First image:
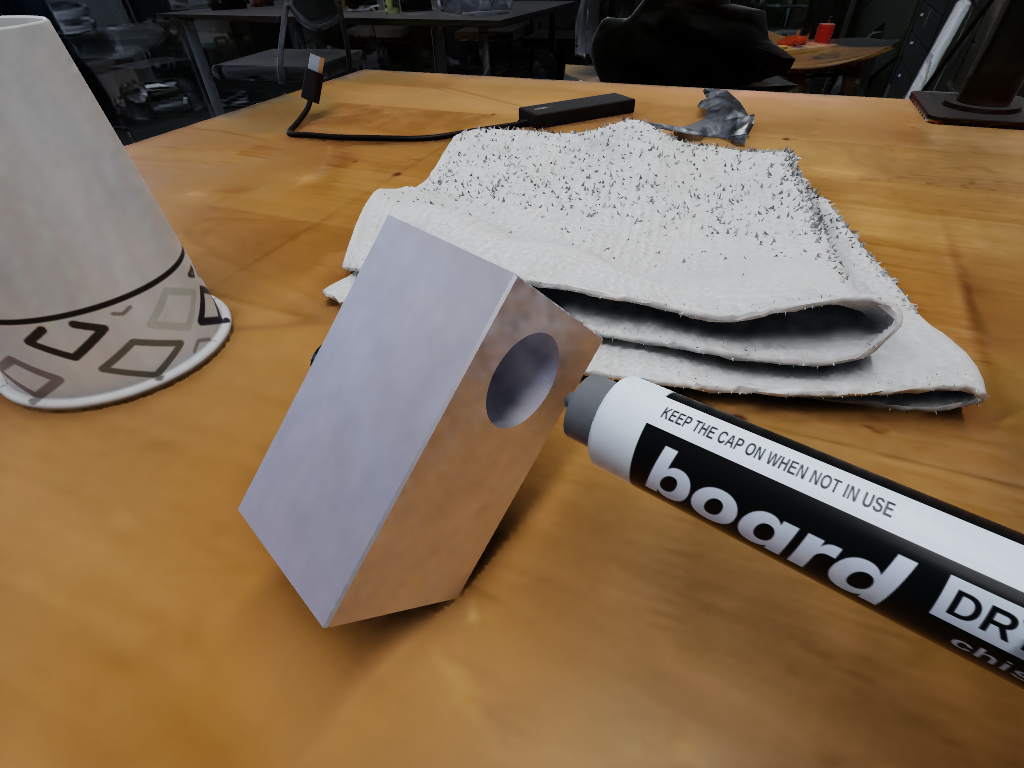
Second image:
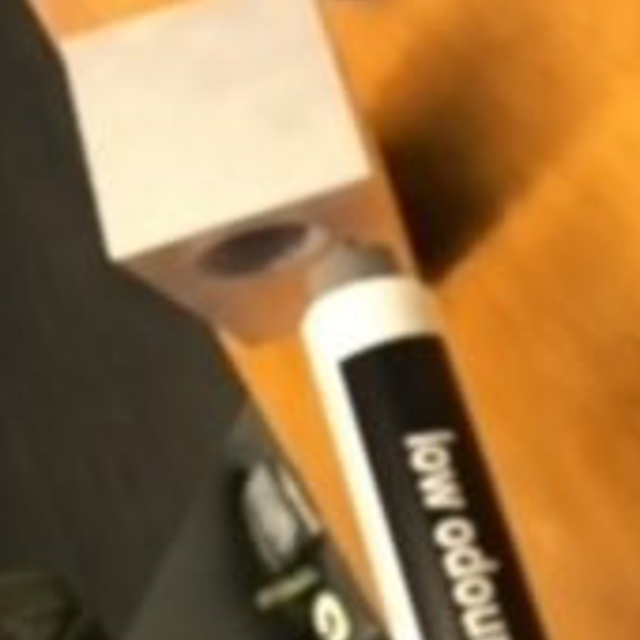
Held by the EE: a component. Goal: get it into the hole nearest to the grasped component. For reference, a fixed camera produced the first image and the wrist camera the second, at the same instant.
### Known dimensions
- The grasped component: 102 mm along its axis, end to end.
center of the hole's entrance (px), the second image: [262, 251]
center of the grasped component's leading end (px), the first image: [565, 397]
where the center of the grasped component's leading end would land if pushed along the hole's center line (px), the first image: [555, 391]
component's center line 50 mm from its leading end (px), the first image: [846, 528]
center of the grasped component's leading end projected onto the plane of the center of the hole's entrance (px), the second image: [339, 224]
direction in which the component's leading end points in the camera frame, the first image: [-0.76, -0.37, 0.54]

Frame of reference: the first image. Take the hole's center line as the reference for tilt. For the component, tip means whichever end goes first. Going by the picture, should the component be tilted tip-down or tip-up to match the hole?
tip-up

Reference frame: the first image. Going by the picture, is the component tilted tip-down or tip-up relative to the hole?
tip-down
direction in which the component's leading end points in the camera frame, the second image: [-0.34, -0.86, 0.37]
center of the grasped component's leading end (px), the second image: [344, 240]

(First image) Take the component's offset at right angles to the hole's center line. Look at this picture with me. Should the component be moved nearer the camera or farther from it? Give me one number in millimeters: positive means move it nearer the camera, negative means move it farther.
+12 mm

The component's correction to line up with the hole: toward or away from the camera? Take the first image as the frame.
Toward

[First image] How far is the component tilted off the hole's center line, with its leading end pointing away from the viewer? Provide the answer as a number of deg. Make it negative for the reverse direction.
-1

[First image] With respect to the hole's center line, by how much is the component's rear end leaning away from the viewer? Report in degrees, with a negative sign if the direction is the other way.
1
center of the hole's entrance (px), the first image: [524, 381]
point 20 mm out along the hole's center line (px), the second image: [297, 379]
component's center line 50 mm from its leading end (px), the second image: [454, 579]
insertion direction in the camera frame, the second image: [-0.32, -0.90, 0.28]
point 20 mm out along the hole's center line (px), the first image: [614, 437]

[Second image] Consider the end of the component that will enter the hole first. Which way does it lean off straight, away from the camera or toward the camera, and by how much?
Away from the camera, 6°

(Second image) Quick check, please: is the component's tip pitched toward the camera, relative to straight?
No
